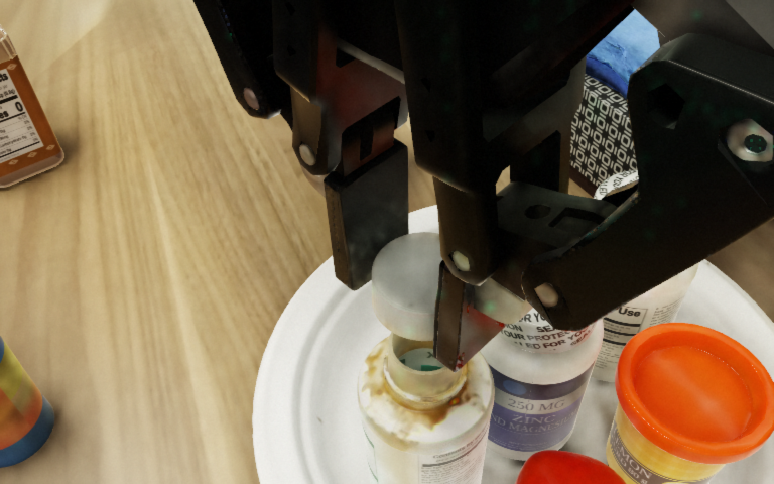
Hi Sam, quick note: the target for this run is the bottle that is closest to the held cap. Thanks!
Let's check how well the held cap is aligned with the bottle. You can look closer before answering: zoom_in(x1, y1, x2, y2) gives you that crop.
zoom_in(340, 210, 550, 420)
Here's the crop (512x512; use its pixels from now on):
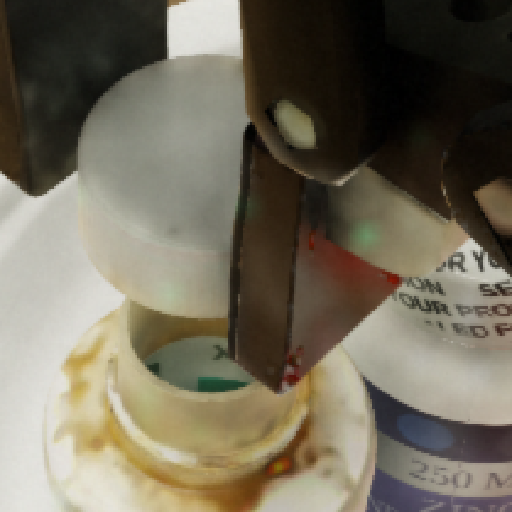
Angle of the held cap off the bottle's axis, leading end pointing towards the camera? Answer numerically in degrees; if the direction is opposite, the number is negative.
-1
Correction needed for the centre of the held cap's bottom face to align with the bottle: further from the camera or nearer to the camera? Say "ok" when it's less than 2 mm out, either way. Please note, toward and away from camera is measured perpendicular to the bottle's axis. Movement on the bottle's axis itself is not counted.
further
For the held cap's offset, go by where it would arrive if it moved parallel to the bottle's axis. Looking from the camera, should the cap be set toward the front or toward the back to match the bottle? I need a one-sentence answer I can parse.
It should be set toward the back.
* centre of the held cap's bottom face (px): [205, 215]
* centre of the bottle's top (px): [208, 323]
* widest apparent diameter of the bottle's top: 182 px
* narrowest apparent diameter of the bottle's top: 150 px
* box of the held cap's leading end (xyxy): [77, 119, 333, 321]
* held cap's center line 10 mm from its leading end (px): [206, 153]
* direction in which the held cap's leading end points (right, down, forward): [0.03, 0.68, 0.73]
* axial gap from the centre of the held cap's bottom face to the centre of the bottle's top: 25 mm
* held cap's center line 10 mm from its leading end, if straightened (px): [206, 152]
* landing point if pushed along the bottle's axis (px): [203, 349]
